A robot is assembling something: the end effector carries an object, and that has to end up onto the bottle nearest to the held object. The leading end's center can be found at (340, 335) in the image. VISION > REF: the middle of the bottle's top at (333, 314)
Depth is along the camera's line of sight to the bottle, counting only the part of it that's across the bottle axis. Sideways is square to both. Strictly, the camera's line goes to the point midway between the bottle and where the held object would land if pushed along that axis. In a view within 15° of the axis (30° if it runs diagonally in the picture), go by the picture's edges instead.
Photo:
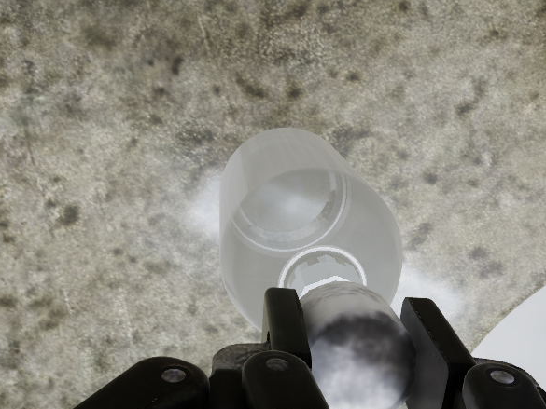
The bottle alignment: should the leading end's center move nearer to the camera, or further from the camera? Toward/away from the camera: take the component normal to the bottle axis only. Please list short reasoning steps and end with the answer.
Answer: Leading end at (340, 335), bottle at (333, 314)
Gap along the axis ≈ 19.9 mm
Pushed straight on, it lands at (329, 306)
Its miss has a component of 9.2 px nearer to the camera
Scale that way ≈ 3.31 px/mm
Offset = 9.2 / 3.31 = 2.8 mm
Final answer: Further

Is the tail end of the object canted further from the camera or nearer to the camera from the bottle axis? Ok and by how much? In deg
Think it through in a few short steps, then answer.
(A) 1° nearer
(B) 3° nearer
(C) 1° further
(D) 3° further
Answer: If it were straight, the object would be seen about 26° from end-on
It's seen about 23° from end-on
Its tail end leans 26 - 23 = 3° nearer to the camera, so its leading end points further from the camera
Final answer: B

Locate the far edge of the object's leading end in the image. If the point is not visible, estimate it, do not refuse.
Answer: (360, 384)

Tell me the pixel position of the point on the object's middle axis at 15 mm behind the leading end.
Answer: (351, 359)

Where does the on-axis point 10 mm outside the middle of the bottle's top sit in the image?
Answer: (338, 329)

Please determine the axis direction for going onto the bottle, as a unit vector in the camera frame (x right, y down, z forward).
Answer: [0.01, -0.27, 0.96]

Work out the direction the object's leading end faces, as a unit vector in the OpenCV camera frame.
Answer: [0.01, -0.22, 0.97]
